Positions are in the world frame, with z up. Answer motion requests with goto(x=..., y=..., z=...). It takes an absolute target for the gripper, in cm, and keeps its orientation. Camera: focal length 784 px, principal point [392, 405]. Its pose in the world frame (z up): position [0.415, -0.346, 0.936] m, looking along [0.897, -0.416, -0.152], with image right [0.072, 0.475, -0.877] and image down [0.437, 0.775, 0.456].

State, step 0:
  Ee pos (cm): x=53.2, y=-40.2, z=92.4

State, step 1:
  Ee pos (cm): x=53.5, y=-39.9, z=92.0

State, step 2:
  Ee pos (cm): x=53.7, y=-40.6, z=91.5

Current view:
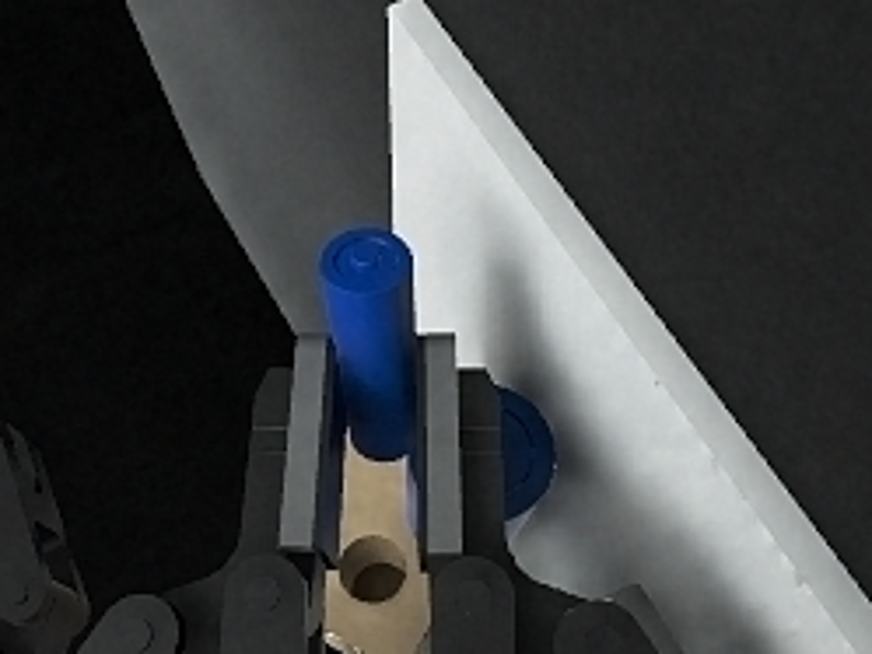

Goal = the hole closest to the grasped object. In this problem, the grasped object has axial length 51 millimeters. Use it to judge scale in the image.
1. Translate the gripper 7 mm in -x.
goto(x=53.0, y=-40.6, z=91.5)
